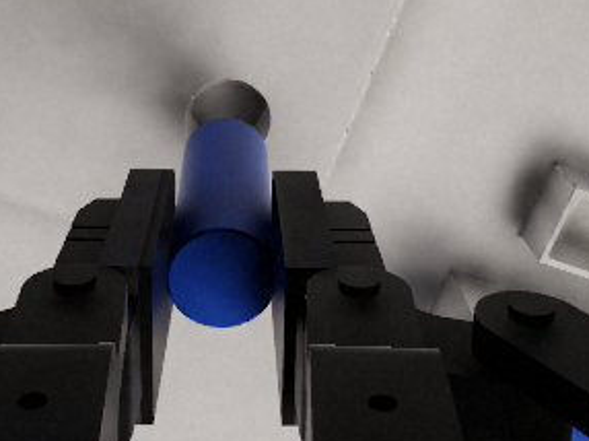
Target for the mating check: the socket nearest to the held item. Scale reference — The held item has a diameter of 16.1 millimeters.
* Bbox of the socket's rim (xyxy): [186, 79, 270, 159]
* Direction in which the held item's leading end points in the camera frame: [-0.02, -0.28, 0.96]
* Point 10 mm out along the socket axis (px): (229, 136)
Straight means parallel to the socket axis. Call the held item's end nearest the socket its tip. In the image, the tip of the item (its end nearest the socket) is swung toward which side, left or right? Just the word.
right
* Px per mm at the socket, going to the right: 5.0
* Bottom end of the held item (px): (225, 156)
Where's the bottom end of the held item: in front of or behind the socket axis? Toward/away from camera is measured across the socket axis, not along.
Behind
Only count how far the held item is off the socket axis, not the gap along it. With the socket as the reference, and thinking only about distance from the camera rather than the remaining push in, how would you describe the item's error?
Further from the camera than the target
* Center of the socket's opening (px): (228, 119)
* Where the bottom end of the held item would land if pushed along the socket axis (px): (224, 138)
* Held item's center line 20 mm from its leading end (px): (224, 198)
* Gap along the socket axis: 10 mm
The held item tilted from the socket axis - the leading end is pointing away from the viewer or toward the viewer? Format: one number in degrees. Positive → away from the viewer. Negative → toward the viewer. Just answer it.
0
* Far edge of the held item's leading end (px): (228, 195)
